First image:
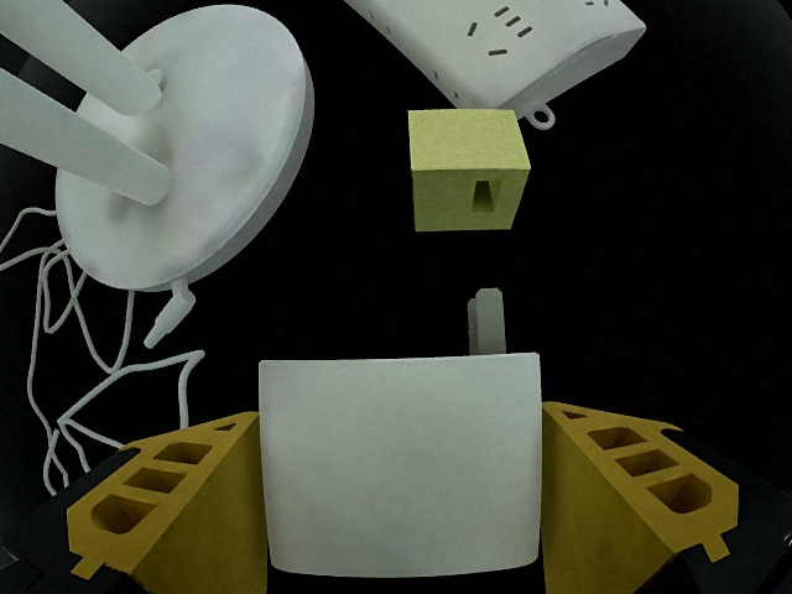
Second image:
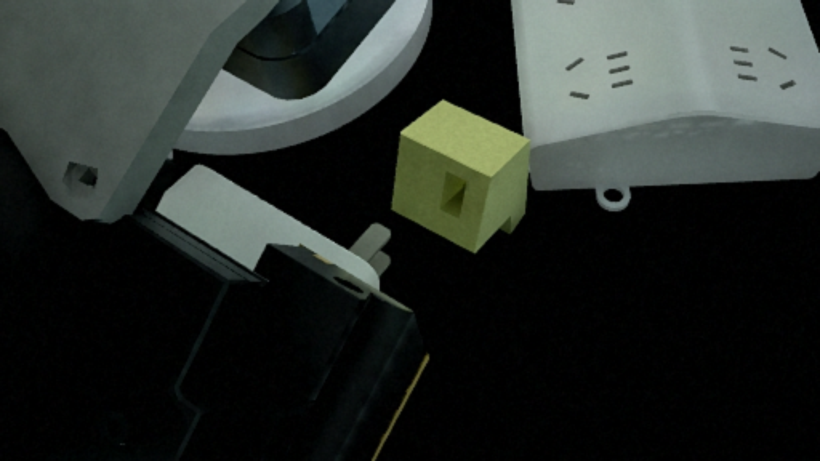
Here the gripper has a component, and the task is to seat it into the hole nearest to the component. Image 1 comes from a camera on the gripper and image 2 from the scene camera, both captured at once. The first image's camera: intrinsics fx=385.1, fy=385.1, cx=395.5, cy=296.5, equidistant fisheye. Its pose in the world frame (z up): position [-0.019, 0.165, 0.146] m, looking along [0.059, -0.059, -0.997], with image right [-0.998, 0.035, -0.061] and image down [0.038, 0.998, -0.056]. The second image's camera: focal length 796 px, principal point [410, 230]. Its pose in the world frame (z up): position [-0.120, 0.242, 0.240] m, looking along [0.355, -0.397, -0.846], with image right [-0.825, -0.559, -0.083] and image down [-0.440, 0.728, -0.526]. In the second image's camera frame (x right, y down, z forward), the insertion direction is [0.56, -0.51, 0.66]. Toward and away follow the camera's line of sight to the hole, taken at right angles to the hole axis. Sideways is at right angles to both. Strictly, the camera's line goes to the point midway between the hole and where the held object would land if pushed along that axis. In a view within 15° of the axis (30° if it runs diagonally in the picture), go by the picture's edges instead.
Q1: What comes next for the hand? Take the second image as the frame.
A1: Swing the component's back end 6° toward the top of the picture and 10° toward the viewer, pivoting on its leading end. Roll it 3° anticlockwise, as seen from its back end. Shift the component 3.7 mm toward the bottom of the picture and 2.4 mm toward the viewer. Then guide it straight in.
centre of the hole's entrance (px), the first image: [485, 197]
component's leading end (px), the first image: [483, 294]
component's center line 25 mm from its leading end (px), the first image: [488, 392]
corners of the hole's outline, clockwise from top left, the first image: [476, 181], [502, 180], [494, 212], [471, 212]
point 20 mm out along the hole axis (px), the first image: [495, 257]
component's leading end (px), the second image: [383, 241]
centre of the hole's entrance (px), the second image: [452, 195]
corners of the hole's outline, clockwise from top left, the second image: [446, 170], [466, 181], [459, 219], [439, 208]
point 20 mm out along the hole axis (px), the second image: [417, 228]
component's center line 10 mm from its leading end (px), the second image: [362, 265]
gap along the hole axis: 30.4 mm
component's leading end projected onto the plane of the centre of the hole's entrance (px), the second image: [440, 190]
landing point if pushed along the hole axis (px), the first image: [470, 198]
